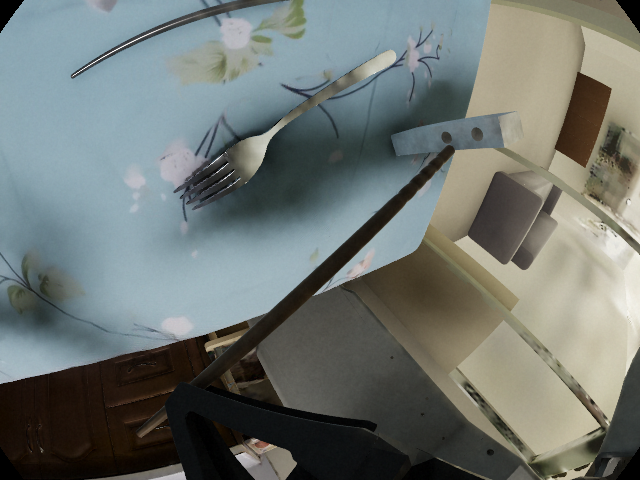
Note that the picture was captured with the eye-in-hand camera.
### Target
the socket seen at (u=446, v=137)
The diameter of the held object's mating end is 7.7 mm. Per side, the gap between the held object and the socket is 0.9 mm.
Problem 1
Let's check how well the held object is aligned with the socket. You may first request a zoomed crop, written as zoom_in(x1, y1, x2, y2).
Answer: zoom_in(410, 90, 510, 190)
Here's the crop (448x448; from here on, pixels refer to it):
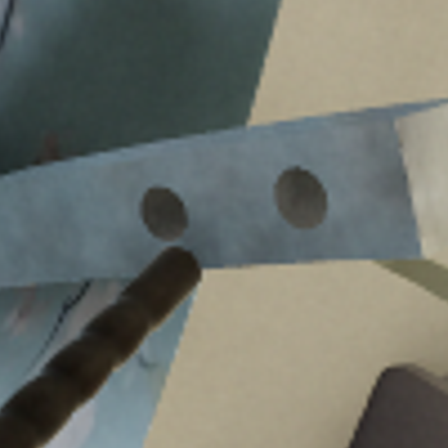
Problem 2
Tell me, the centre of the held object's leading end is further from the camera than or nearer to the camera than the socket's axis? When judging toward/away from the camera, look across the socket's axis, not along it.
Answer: nearer
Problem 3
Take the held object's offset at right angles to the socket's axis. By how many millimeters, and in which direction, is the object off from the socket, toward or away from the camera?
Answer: 9.8 mm toward the camera
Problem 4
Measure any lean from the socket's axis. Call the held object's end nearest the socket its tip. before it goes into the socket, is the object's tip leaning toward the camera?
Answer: no
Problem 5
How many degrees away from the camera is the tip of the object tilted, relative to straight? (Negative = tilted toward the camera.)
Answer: 5.0°
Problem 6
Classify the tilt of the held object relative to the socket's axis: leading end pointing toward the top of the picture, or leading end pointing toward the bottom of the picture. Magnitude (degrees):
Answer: up, 12.5 deg
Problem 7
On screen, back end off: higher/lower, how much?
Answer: Lower, 12.5°
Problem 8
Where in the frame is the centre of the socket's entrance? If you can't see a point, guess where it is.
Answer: (163, 214)
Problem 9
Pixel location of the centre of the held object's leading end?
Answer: (181, 266)
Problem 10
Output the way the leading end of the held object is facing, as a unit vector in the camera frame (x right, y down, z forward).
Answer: [0.71, -0.62, 0.34]
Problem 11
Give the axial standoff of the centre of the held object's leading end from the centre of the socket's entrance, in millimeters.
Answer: 13.4 mm
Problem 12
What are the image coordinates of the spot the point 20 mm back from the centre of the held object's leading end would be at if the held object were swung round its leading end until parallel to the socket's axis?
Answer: (103, 298)
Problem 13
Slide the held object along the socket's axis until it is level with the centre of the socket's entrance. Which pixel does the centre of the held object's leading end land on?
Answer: (227, 247)
